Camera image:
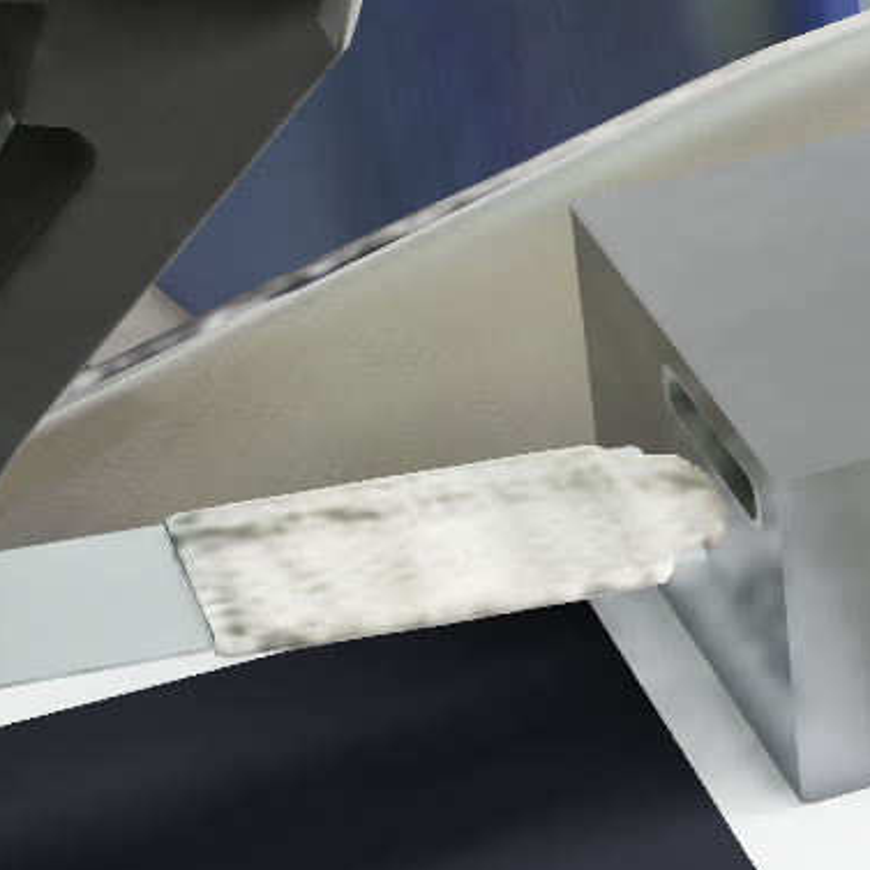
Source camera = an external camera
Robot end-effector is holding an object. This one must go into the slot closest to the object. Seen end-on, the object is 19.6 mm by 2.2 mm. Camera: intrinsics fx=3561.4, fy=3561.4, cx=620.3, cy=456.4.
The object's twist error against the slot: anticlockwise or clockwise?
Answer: The twist error is clockwise.
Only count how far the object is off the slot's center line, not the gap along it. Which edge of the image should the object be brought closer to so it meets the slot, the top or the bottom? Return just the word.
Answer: top
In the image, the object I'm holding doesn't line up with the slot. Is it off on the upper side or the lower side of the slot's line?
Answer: lower
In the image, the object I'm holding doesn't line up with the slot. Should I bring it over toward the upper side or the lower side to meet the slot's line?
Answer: upper
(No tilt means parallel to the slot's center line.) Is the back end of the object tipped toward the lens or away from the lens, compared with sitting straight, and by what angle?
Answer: Toward the lens, 4°
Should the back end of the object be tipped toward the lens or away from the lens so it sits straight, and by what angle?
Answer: Away from the lens, 4°
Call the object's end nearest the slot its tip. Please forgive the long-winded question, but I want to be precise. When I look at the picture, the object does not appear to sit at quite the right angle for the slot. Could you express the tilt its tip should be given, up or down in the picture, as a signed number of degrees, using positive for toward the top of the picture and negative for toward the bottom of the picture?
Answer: +5°
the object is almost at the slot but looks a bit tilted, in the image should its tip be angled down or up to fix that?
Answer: its tip should be angled up.
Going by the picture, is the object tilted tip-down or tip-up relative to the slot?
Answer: tip-down
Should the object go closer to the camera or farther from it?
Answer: Farther
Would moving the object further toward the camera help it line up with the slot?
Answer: No
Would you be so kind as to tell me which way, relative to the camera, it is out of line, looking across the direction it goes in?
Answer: Toward the camera
